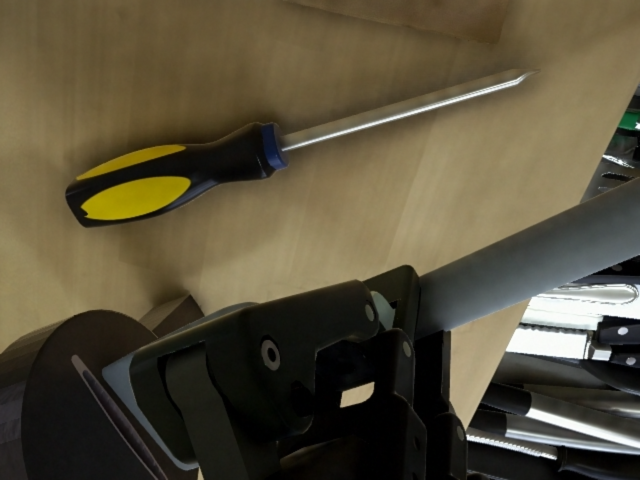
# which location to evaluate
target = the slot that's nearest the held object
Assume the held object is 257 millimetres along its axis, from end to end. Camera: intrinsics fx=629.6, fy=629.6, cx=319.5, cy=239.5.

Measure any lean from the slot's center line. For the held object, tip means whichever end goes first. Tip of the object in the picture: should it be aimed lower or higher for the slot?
higher

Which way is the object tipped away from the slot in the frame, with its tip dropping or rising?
dropping

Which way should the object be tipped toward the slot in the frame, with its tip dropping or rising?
rising

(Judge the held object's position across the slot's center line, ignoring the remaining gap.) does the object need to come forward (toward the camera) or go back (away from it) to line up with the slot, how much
forward, 5.3 mm

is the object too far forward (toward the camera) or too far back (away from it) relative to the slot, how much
too far back, 5.3 mm

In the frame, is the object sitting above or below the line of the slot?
Above

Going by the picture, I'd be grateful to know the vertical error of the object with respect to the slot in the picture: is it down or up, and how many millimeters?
Up, 0.7 mm
